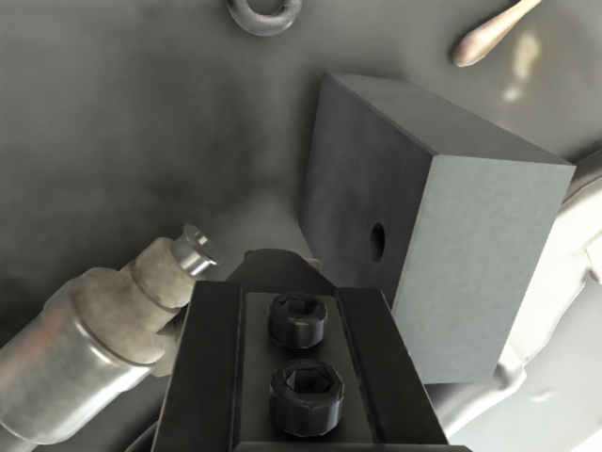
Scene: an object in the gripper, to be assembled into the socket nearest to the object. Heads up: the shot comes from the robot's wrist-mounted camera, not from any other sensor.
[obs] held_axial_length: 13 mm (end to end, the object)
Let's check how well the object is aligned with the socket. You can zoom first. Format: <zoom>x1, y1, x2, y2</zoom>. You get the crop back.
<zoom>270, 190, 410, 330</zoom>
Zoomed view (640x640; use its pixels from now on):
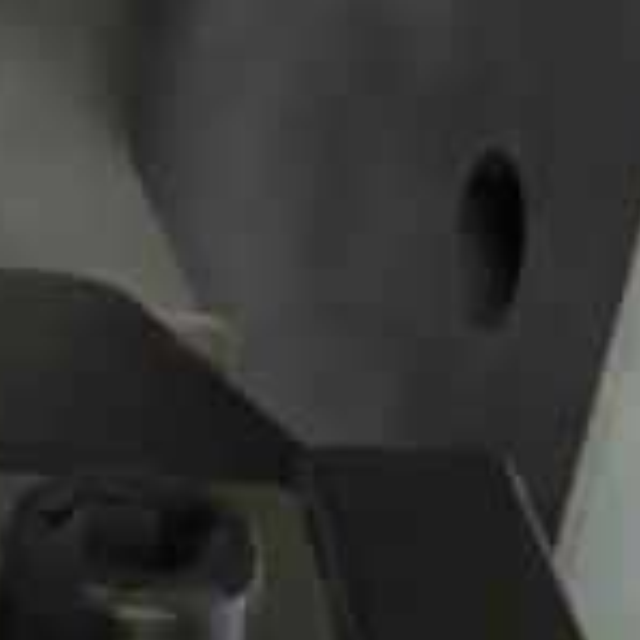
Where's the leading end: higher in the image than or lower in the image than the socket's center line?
lower
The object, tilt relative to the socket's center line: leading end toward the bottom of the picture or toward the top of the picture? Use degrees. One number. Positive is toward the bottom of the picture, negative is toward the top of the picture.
0
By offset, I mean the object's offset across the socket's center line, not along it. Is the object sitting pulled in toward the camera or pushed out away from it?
Pushed out away from the camera, 17.6 mm.
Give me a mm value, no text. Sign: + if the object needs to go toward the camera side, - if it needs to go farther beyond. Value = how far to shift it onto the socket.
17.6
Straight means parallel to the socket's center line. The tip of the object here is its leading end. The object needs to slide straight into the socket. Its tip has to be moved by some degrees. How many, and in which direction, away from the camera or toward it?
12 degrees, away from the camera.
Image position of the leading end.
(234, 371)
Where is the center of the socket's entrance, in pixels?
(490, 240)
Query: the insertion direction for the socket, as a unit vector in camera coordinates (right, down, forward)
[0.97, 0.04, 0.26]
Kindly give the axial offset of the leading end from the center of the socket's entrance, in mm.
2.8
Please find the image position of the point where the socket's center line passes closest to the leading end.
(405, 237)
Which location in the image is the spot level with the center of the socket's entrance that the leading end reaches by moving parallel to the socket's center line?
(304, 373)
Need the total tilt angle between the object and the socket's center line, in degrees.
12
